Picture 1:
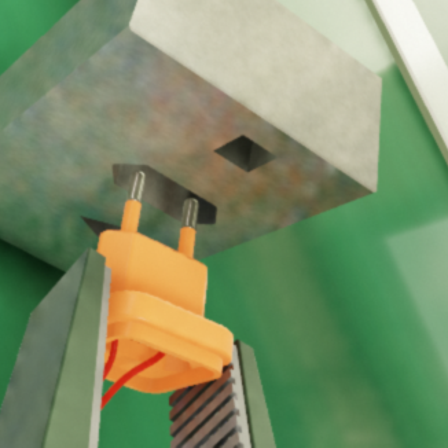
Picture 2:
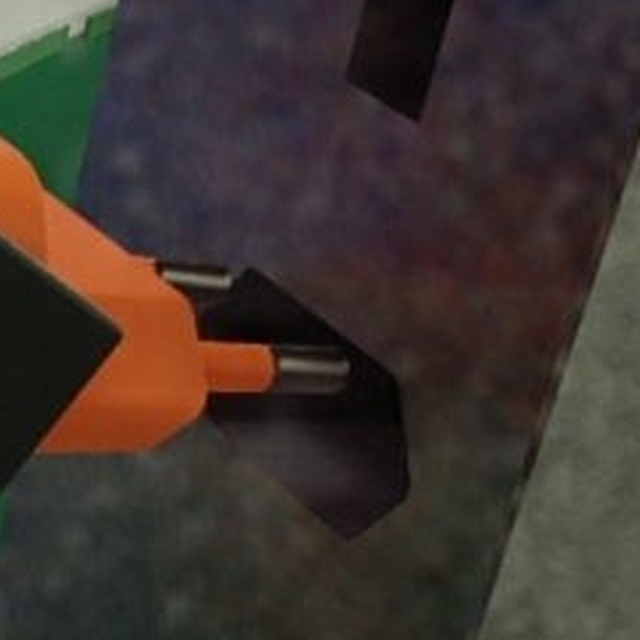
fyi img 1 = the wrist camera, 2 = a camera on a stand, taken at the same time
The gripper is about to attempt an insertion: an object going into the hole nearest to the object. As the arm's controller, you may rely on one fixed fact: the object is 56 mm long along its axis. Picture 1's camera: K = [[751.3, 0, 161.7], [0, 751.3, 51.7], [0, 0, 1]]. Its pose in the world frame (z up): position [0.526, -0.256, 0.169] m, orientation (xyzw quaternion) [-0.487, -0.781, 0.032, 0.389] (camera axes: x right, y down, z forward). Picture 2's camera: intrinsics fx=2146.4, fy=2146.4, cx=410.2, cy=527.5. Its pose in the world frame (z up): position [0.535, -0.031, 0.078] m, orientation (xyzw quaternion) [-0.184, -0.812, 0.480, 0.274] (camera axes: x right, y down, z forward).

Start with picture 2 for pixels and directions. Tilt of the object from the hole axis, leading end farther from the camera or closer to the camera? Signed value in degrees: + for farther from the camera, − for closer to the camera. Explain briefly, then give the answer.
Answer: Leading end at [280, 325]
10 mm back along its center line: [189, 321]
If it were straight, that would be at [183, 323]
The difference has a component of 5.9 px closer to the camera
At about 6.44 px/mm, that's 5.9 / 6.44 = 0.9 mm
Its rear end leans asin(0.9 / 10) = 5° that way, so its leading end points farther from the camera
Answer: 5
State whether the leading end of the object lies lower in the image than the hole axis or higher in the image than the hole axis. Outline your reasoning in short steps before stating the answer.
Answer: Leading end at [280, 325], hole at [297, 400]
Gap along the axis ≈ 1.3 mm
Pushed straight in, it lands at [292, 326]
Its miss has a component of 74.5 px up in the image
Scale that way ≈ 11.44 px/mm
Offset = 74.5 / 11.44 = 6.5 mm
Answer: higher
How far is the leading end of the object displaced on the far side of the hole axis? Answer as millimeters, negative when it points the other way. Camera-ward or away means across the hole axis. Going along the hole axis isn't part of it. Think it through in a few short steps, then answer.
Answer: Picture 2: leading end at [280, 325], hole at [297, 400]
Picture 1: leading end at [165, 186], hole at [165, 195]
Let g be the gap along the axis, d the offset away from picture 2's camera, and s the offset downward in picture 2
s ≈ -6.5 mm
In picture 2 it looks 1.5 mm out along the axis: 0.81 g + 0.58 d + 0.01 s = 1.5
In picture 1 it looks -0.4 mm across the axis (right is positive): -1.0 d - 0.09 s = -0.4
Solving: g = 1.2 mm, d = 1.0 mm
Answer: 1.0
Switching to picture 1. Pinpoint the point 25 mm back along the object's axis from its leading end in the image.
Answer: [152, 277]
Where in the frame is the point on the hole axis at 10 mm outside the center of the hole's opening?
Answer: [156, 227]
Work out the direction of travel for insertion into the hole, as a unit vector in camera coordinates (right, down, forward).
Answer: [0.22, -0.74, 0.64]
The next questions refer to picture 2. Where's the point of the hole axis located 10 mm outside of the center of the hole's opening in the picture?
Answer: [201, 400]
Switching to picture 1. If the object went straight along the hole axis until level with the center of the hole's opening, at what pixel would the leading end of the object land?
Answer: [166, 182]
